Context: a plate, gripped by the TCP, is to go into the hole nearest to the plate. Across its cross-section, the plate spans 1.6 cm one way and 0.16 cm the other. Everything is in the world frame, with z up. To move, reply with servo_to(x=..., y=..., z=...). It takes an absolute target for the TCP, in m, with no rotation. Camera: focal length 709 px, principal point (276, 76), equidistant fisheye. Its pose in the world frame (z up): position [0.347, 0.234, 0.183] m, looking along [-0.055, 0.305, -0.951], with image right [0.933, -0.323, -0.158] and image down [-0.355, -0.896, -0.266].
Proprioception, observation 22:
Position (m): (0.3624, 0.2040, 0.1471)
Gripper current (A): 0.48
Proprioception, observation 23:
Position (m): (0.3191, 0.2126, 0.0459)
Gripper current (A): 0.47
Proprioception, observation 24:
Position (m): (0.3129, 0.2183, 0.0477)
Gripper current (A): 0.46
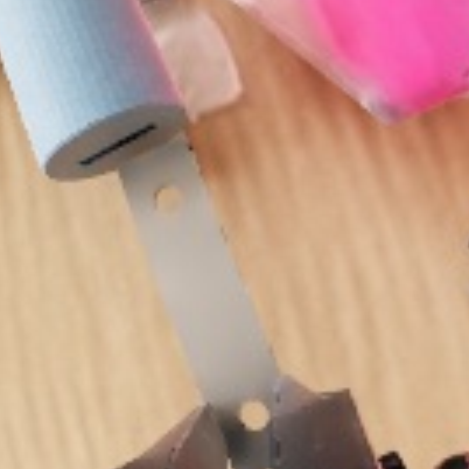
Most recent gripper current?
0.46 A

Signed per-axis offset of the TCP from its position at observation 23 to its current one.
(-0.0062, 0.0057, 0.0018)
